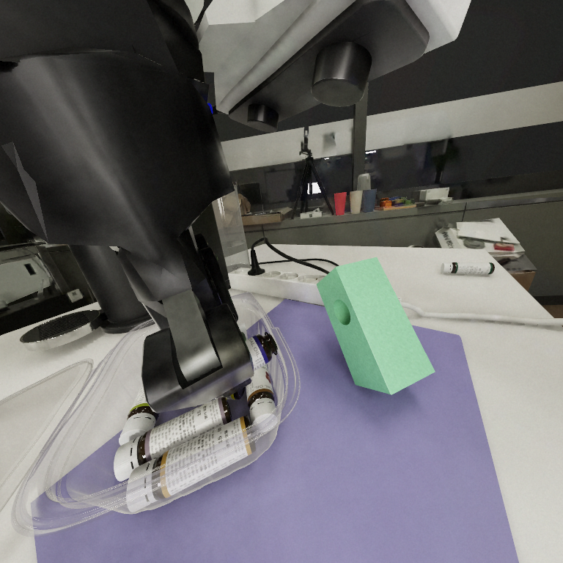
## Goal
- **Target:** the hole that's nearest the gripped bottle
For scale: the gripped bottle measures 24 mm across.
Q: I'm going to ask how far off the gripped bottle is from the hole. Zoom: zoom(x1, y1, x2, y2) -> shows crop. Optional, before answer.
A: zoom(220, 250, 380, 410)
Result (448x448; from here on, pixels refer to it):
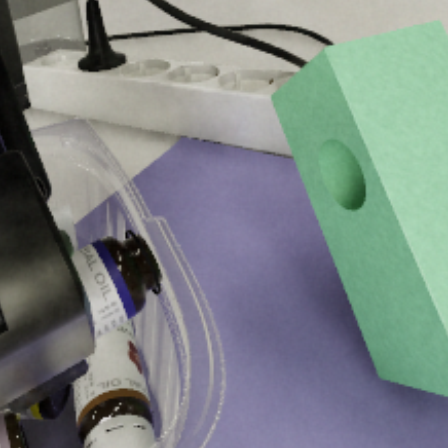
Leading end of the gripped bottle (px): (149, 257)

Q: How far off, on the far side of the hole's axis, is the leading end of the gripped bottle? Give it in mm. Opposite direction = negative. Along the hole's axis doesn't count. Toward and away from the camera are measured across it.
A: -0.5

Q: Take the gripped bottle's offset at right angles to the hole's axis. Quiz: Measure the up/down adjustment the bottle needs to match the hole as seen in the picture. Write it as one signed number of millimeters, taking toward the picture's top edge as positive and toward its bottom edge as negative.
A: +5.8 mm

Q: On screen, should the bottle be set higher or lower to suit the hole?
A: higher

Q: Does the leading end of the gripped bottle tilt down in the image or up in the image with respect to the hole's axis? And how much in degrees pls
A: Up, 11°

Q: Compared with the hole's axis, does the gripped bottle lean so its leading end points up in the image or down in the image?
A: Up
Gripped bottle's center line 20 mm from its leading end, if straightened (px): (84, 279)
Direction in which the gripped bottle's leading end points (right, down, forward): [0.86, -0.39, 0.34]
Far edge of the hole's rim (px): (323, 180)
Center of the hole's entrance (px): (341, 174)
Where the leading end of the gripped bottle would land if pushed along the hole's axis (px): (348, 190)
